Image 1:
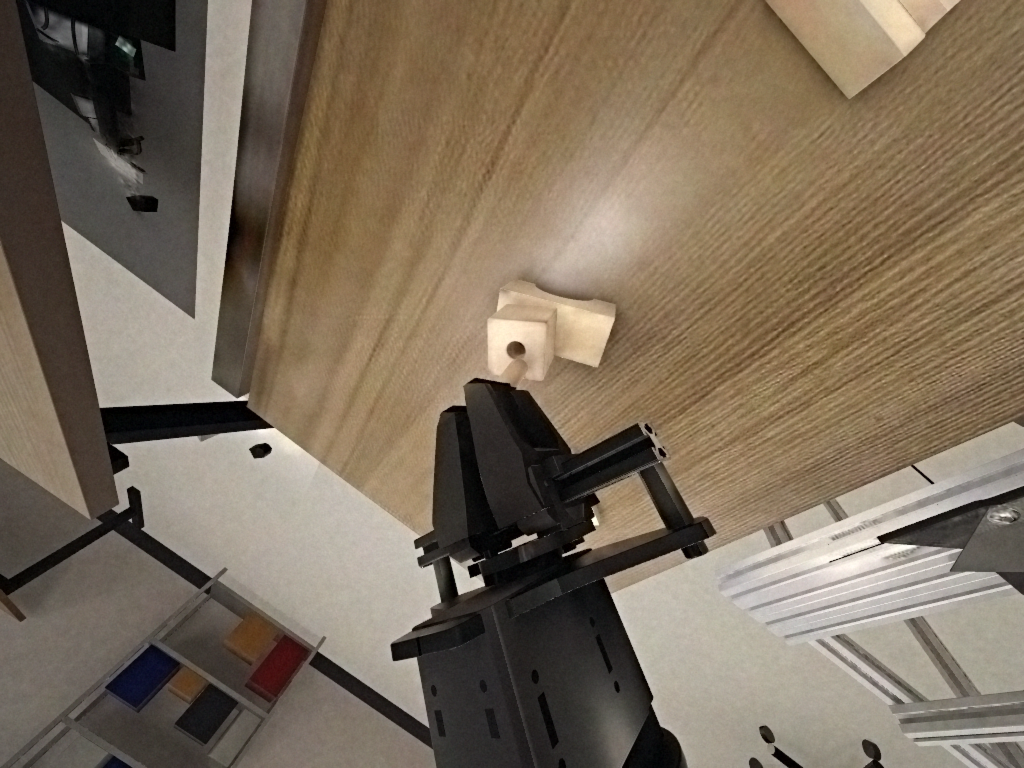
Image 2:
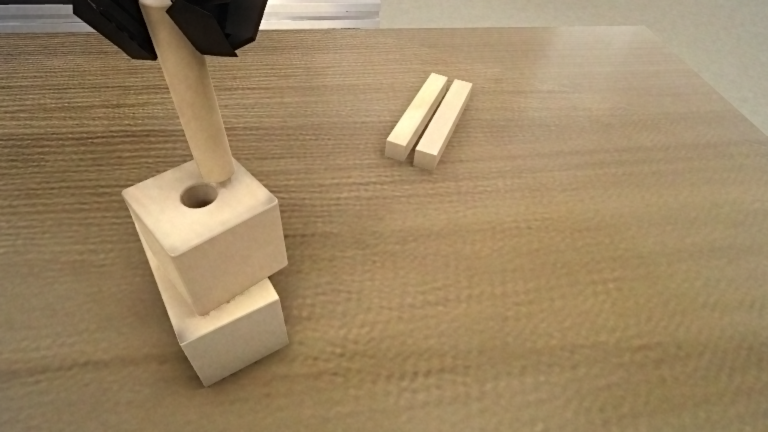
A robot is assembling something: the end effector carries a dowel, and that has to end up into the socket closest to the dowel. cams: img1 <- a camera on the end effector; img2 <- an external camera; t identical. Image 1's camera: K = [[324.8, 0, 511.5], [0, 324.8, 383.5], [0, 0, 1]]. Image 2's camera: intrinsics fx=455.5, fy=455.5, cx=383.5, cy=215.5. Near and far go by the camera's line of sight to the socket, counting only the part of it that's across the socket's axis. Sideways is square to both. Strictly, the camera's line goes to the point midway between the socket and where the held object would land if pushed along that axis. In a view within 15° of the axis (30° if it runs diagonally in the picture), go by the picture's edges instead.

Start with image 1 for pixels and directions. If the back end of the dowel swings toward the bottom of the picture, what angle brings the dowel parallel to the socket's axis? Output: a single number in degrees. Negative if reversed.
+1
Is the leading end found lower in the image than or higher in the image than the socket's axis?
Lower
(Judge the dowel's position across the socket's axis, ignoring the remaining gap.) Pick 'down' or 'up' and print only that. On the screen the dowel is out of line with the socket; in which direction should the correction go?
up
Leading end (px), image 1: [519, 367]
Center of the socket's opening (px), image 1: [515, 350]
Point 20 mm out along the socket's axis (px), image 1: [503, 367]
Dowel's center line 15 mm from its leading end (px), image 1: [509, 379]
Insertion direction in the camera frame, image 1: [0.29, -0.45, 0.85]
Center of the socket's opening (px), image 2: [198, 194]
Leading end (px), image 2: [217, 171]
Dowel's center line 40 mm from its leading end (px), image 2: [174, 31]
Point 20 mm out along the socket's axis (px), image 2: [177, 134]
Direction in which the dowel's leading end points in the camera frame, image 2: [-0.05, 0.66, 0.75]
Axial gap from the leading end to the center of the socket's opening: 2.2 mm
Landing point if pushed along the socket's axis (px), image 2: [219, 177]
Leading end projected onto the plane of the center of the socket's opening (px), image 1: [520, 365]
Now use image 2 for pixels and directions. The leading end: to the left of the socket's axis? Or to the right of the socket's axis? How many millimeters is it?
Right, 6.4 mm
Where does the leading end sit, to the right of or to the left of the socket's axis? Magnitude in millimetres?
Right, 6.4 mm
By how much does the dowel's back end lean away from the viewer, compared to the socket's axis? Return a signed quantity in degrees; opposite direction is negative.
-1
